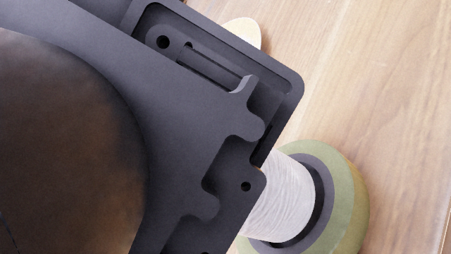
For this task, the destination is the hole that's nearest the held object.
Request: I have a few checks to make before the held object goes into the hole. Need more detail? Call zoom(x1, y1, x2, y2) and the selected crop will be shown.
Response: zoom(230, 84, 400, 254)
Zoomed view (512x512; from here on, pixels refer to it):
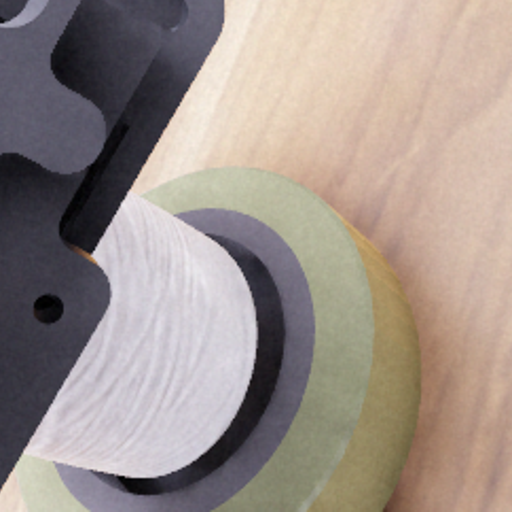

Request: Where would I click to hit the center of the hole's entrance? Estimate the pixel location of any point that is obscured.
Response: (164, 355)

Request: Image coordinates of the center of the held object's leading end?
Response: (161, 351)

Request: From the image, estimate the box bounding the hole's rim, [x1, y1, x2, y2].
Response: [63, 233, 284, 495]

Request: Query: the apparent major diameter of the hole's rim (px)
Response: 275 px

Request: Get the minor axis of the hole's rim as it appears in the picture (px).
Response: 202 px

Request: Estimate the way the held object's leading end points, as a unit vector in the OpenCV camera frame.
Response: [0.76, 0.39, 0.53]

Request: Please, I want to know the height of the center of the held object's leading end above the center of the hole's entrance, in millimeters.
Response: 4.0 mm

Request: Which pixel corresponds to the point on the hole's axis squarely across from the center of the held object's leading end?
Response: (151, 348)

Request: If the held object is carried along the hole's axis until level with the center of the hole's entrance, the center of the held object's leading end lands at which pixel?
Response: (173, 359)

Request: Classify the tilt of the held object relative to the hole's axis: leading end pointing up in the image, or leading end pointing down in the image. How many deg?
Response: up, 7 degrees

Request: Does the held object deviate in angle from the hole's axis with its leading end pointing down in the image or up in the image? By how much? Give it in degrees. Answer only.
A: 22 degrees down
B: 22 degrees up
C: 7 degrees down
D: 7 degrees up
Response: D

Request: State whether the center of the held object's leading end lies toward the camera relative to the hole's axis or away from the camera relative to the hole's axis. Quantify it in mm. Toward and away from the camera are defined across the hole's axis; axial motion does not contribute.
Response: toward, 2.7 mm

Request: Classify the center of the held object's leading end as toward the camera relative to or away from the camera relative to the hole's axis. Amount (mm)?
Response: toward, 2.7 mm

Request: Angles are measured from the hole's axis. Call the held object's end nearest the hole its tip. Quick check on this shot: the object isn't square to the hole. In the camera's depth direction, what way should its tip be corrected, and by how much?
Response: Toward the camera, 2°

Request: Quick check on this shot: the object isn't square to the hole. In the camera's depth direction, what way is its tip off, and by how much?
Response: Away from the camera, 2°
